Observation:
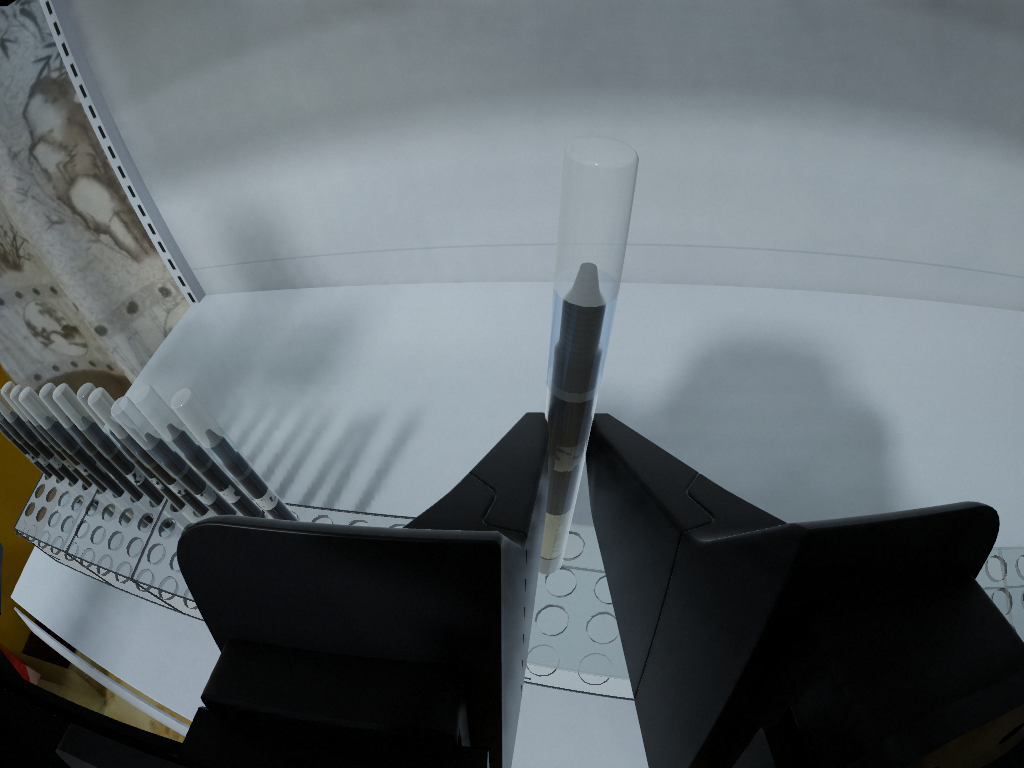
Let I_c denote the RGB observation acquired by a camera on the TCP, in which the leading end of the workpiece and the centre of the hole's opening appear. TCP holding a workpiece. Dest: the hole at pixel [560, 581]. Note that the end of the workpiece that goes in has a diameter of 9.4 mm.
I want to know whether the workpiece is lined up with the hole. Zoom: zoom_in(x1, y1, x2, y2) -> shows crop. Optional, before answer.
zoom_in(470, 470, 640, 640)
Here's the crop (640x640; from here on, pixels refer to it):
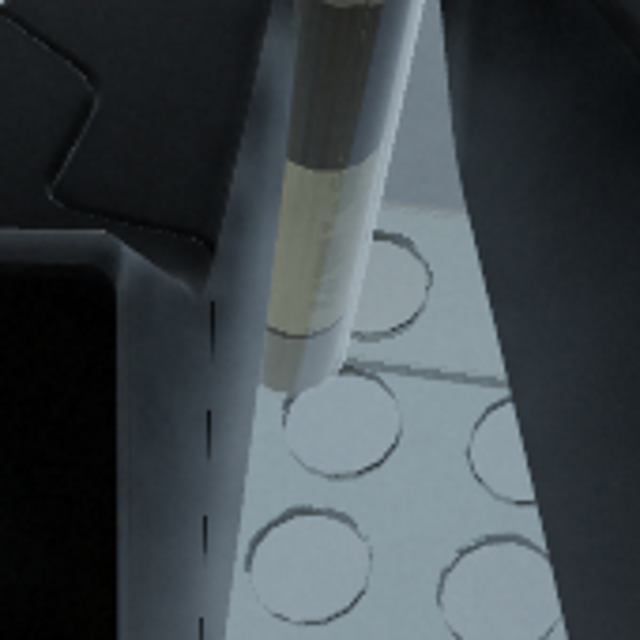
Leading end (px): [289, 347]
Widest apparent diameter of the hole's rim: 118 px
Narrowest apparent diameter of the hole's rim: 106 px
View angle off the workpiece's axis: 22.5 degrees
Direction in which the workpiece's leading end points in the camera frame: [0.00, 0.66, 0.75]
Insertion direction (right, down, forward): [0.17, 0.67, 0.72]
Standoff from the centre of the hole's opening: 32.2 mm
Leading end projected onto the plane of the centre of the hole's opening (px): [326, 473]
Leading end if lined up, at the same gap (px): [306, 286]
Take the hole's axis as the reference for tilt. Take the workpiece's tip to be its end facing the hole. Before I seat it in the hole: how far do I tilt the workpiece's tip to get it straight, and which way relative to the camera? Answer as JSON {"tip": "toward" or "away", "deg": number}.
{"tip": "toward", "deg": 3.5}
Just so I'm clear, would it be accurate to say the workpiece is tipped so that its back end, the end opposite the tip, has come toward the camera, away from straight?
Yes
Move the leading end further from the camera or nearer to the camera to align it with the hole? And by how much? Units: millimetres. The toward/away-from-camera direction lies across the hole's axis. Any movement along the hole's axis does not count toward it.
5.2 mm further
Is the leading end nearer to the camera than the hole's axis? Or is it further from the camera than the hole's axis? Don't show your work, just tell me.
Nearer
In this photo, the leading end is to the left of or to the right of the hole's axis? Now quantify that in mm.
2.8 mm left
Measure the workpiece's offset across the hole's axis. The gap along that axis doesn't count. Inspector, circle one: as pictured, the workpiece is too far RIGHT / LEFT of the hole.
Left
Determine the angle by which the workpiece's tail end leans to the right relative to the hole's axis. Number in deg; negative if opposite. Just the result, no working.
+9.5
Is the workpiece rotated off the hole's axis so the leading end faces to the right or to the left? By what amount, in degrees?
9.5 degrees left
